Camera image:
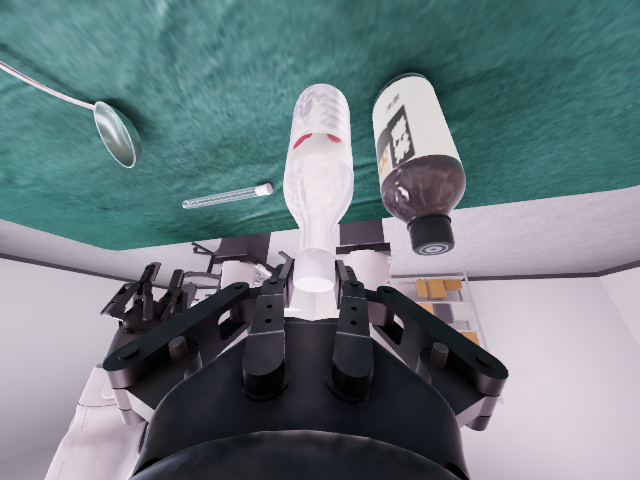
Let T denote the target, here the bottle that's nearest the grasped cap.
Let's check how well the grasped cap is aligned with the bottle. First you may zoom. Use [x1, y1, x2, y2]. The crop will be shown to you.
[260, 220, 360, 320]
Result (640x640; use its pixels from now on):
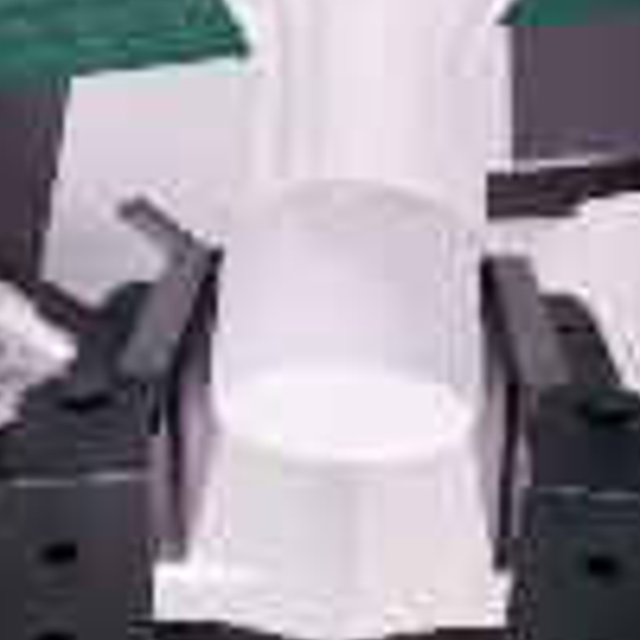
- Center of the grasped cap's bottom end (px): (352, 251)
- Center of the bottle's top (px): (355, 213)
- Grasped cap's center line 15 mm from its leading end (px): (347, 362)
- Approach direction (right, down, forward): [0.03, -0.91, 0.42]
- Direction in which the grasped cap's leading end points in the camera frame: [0.02, -0.82, 0.57]
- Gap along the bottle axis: 0.5 cm
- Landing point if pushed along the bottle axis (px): (354, 212)

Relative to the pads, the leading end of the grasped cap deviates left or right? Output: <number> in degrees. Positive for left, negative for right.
0

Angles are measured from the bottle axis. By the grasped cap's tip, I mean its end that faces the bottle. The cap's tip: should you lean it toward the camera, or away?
toward

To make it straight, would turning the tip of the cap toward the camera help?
Yes

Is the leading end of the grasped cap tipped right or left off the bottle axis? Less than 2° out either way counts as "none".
none

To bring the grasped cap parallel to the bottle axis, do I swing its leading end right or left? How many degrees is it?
0°

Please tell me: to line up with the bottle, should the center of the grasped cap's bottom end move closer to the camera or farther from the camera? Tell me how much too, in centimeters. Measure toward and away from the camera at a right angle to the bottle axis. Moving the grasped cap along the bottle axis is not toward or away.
Can't tell exactly from this view: somewhere between 0.5 cm closer and 0.5 cm farther. I'd look again from closer, or from another side.
